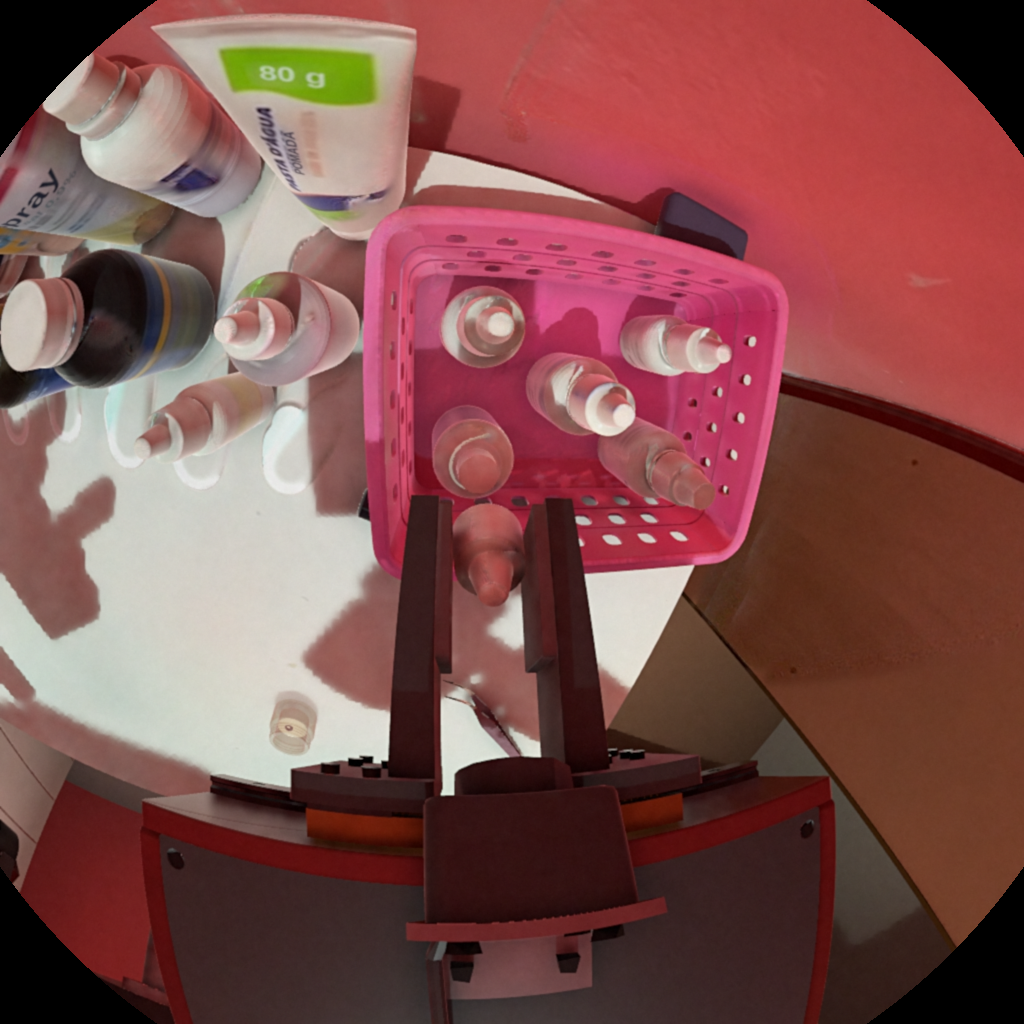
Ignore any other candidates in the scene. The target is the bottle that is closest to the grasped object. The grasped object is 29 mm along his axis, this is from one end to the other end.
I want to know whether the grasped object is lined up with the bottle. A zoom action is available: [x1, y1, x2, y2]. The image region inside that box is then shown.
[360, 430, 550, 620]
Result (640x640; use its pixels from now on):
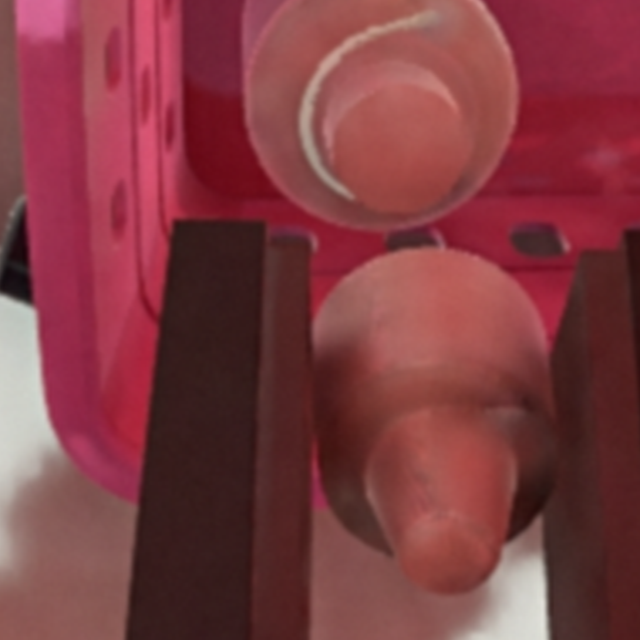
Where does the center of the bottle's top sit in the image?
(400, 150)
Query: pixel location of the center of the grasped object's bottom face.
(426, 356)
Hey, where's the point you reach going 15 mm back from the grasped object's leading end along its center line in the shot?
(437, 449)
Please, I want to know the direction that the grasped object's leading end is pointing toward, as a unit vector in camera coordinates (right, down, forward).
[-0.10, -0.41, 0.91]
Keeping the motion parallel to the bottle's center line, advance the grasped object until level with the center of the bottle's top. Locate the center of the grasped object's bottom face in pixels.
(389, 229)
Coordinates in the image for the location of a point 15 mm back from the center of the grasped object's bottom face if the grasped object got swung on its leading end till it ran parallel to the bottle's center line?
(453, 447)
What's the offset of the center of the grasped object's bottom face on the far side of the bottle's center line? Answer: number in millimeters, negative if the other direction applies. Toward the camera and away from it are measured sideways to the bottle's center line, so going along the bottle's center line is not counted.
7.7
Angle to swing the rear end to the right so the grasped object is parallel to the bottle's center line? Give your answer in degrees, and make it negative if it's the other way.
5
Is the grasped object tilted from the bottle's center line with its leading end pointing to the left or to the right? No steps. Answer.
right
